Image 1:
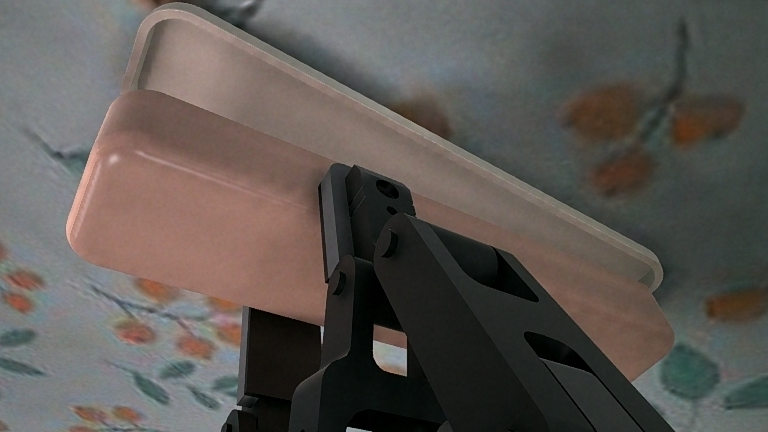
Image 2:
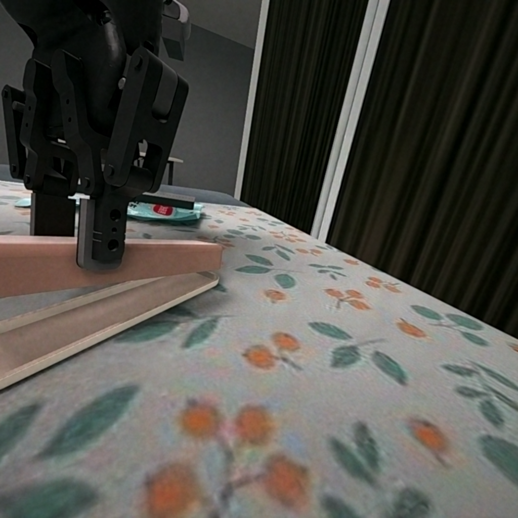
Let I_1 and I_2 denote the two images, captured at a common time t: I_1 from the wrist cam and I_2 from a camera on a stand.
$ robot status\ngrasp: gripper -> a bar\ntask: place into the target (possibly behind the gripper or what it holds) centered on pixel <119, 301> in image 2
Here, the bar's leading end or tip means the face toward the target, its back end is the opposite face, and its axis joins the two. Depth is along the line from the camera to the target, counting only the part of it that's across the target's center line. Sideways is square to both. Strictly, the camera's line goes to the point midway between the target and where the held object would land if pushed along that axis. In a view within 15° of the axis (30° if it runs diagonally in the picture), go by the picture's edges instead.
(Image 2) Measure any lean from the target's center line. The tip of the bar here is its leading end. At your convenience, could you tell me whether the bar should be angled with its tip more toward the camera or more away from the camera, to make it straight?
Away
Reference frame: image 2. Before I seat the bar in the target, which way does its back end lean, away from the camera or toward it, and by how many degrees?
Away from the camera, by 13 degrees.
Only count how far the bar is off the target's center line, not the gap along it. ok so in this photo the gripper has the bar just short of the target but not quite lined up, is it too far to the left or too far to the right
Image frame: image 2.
too far to the right
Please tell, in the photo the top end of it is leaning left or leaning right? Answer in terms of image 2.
right
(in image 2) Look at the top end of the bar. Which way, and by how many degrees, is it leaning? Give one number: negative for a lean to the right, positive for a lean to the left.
-3°
